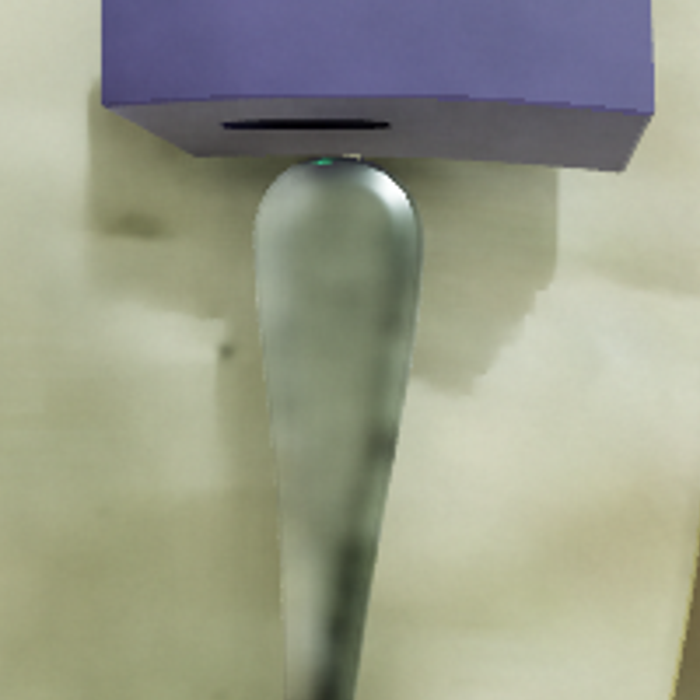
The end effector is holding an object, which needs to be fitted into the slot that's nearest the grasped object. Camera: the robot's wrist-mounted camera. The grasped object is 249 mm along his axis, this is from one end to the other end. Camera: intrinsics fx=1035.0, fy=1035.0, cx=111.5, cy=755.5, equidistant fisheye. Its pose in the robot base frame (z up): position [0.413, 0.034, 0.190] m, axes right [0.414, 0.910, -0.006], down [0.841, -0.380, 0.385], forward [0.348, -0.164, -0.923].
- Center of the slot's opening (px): (304, 124)
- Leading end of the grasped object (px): (338, 156)
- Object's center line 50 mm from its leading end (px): (331, 488)
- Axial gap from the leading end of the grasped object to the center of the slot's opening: 0.0057 m
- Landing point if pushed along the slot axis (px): (338, 119)
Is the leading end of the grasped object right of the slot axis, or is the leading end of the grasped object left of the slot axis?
Right
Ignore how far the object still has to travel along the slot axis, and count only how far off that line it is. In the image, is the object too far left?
No
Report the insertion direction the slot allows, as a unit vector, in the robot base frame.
[-0.91, 0.42, 0.00]
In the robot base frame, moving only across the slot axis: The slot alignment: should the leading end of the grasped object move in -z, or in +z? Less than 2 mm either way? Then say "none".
-z
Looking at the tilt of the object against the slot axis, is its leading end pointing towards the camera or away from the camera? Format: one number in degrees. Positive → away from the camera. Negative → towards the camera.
-2
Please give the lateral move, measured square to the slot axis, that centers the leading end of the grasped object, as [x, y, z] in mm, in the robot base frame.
[-1.7, -3.8, -5.2]
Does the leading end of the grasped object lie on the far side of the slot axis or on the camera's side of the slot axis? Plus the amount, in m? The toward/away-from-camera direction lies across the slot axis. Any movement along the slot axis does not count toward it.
Can't tell exactly from this view: somewhere between 0.0070 m to the camera's side and 0.0040 m to the far side. A closer look or another angle would help.
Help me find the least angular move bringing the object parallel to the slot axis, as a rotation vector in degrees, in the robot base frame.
[-1, -2, -1]
